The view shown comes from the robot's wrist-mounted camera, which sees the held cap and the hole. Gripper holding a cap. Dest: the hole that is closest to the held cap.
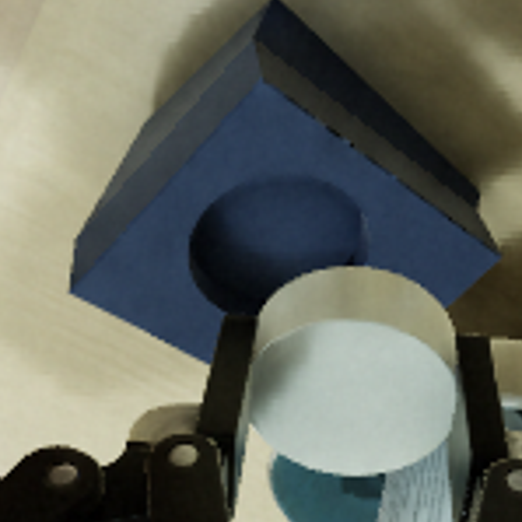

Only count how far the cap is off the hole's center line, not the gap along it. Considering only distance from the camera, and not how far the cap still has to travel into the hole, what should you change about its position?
Move it closer to the camera
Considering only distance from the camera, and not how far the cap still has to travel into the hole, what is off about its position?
It is too far from the camera
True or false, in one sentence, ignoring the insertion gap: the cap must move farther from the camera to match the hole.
False, it must not move farther from the camera.
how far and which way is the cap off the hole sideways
11.4 mm right
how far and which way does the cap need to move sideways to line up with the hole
11.4 mm left
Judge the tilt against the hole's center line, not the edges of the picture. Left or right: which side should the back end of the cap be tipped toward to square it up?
Right
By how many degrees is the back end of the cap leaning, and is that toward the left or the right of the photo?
13°, toward the left.
